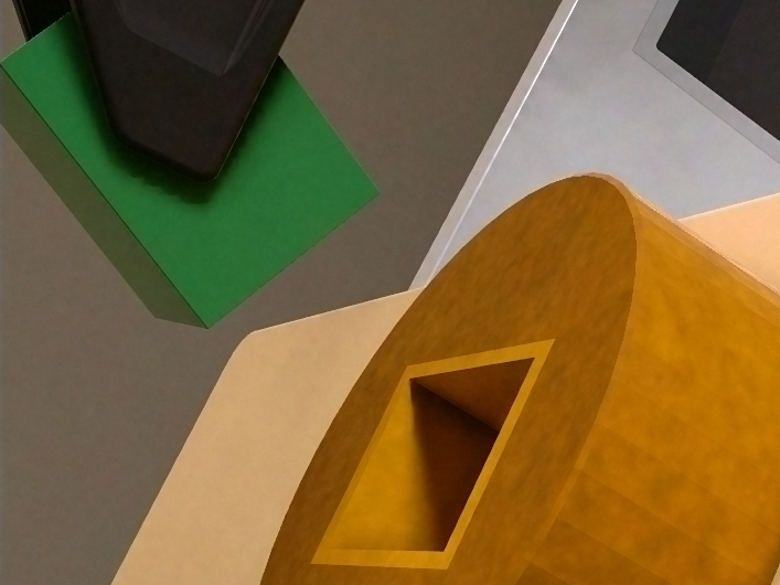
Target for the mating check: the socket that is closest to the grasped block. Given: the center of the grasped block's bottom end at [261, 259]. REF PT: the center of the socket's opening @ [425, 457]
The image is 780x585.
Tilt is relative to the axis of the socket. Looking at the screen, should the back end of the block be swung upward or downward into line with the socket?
downward
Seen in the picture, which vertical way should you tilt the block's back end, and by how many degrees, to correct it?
Down, 21°
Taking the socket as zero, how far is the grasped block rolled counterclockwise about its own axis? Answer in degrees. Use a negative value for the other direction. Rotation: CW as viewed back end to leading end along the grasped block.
-11
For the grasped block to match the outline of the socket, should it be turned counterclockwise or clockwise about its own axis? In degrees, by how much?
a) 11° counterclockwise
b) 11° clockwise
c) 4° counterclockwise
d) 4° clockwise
a
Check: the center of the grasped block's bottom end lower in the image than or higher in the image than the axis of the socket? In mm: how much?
11 mm higher
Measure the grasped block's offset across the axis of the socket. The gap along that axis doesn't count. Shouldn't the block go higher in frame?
No
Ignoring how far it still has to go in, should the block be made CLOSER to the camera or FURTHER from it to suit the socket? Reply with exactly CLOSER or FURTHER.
FURTHER
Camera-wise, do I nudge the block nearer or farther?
farther
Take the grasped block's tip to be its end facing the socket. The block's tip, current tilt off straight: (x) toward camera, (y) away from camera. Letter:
x
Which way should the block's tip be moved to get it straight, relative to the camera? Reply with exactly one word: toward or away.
away
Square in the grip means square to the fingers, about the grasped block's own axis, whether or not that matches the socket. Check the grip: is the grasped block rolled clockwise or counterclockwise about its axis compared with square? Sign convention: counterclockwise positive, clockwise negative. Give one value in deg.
-1
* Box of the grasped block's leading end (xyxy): [155, 192, 381, 329]
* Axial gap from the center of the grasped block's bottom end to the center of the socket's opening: 34 mm
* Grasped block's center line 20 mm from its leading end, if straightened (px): [122, 174]
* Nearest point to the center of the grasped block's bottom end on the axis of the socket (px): [209, 331]
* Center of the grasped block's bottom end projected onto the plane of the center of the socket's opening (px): [476, 390]
